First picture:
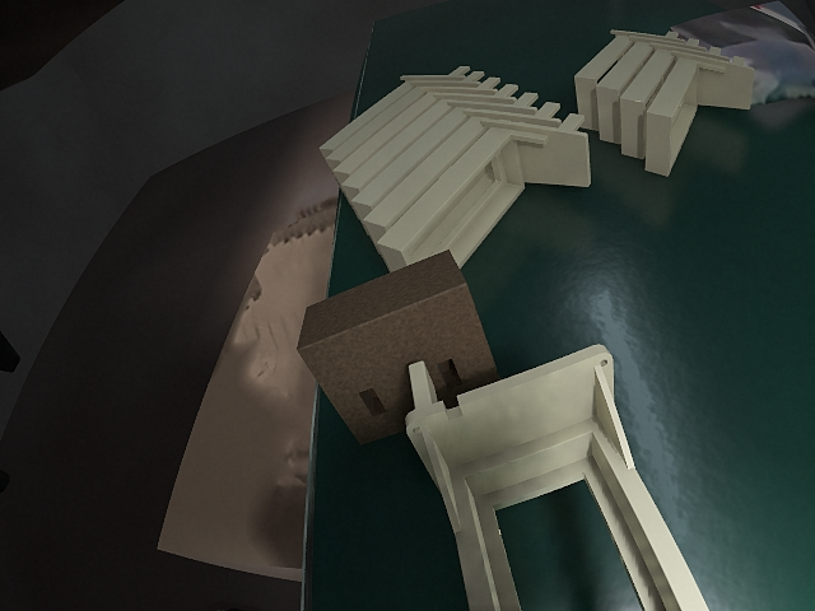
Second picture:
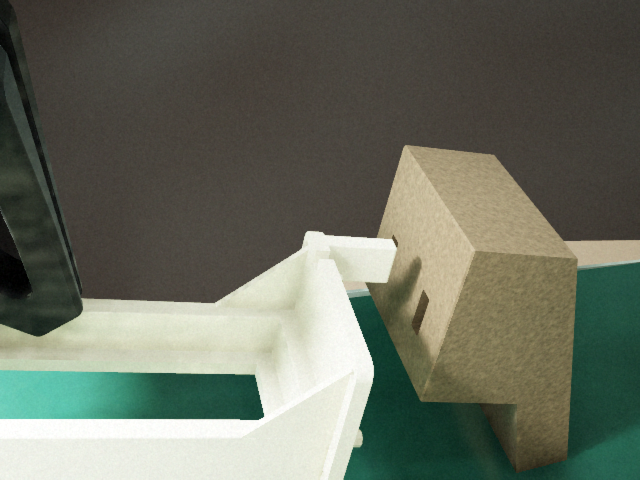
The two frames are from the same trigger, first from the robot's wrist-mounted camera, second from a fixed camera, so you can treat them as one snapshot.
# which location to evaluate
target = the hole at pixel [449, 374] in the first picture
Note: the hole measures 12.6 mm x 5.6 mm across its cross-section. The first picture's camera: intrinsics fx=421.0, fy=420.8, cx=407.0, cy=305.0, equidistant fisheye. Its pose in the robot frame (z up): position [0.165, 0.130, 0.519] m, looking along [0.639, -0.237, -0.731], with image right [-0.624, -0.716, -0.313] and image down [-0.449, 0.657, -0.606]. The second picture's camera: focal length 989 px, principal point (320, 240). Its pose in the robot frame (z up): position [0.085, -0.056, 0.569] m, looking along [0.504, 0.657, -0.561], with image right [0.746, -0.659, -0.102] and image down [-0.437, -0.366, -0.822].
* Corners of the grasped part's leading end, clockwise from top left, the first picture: (407, 364), (423, 359), (434, 386), (420, 391)
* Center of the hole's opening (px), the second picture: (420, 312)
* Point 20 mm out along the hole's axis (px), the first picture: (460, 412)
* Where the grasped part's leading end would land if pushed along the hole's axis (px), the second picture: (422, 263)
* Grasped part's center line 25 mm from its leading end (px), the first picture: (432, 433)
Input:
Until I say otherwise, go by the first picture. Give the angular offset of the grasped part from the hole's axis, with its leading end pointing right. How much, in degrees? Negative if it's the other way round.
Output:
1
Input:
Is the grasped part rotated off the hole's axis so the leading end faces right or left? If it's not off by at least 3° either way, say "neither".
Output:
neither
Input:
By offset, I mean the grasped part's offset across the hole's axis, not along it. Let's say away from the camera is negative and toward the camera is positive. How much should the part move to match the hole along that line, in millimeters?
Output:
-10.2 mm
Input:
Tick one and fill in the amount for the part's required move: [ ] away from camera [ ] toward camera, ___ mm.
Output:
Away from camera, 10.2 mm
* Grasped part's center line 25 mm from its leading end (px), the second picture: (304, 256)
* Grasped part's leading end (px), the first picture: (421, 375)
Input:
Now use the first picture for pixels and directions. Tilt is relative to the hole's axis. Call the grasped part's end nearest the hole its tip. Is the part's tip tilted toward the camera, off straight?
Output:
Yes.
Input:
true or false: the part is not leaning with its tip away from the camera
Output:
true
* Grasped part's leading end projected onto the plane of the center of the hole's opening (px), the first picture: (417, 358)
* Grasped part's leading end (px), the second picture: (390, 261)
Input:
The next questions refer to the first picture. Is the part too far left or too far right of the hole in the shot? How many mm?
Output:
Left, 9.2 mm
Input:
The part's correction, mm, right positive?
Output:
9.2 mm
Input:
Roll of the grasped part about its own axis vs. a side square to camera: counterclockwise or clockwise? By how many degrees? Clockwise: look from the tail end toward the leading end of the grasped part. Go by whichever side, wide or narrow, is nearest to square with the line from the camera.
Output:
Counterclockwise, 10°
